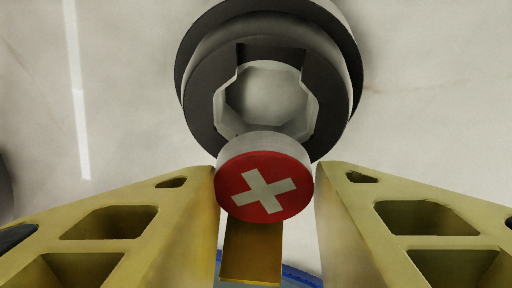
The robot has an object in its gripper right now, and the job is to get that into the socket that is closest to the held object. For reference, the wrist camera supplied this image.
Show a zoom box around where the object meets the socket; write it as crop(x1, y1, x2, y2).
crop(130, 0, 380, 250)
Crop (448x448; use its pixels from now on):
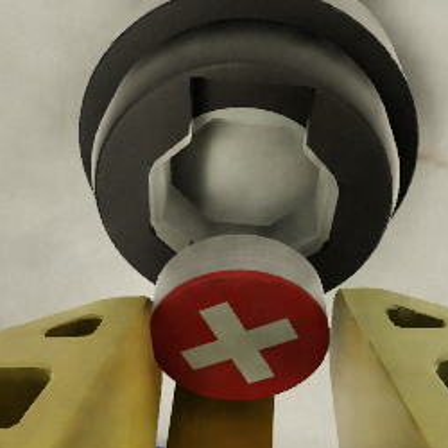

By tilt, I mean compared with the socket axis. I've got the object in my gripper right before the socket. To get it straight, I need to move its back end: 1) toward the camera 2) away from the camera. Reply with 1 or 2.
2

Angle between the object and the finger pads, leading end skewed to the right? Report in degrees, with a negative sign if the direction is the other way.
0

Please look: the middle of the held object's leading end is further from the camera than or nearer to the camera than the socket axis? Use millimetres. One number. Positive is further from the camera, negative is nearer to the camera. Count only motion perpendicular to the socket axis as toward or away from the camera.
8.2

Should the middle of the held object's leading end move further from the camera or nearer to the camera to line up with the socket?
Nearer
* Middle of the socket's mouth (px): (241, 197)
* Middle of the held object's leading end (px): (238, 299)
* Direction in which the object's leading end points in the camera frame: [0.02, -0.62, 0.78]
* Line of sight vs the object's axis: 43°
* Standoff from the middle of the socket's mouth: 11.6 mm
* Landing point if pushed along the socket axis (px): (242, 244)
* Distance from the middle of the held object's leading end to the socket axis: 8.2 mm
